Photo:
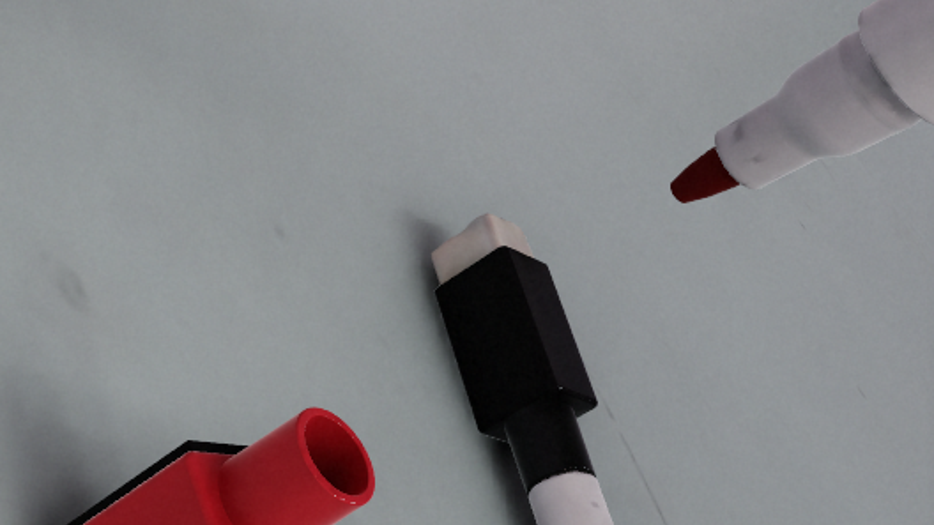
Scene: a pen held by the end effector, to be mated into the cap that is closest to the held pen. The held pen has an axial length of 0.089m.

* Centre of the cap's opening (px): (337, 454)
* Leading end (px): (676, 193)
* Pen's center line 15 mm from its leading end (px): (860, 90)
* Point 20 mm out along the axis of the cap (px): (517, 336)
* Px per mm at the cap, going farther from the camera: 6.3
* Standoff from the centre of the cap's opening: 37 mm
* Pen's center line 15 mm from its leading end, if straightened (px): (857, 72)
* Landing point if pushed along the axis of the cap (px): (319, 433)
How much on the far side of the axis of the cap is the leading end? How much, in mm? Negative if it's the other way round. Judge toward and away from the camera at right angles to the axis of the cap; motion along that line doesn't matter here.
0
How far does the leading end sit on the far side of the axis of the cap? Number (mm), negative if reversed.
0
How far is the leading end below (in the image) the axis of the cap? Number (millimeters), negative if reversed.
-2
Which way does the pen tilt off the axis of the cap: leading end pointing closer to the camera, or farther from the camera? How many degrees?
Farther, 8 degrees
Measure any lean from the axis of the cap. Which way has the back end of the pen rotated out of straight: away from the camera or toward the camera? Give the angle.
Toward the camera, 8°
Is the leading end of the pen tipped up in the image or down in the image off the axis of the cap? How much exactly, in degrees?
Up, 4 degrees
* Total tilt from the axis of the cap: 9 degrees
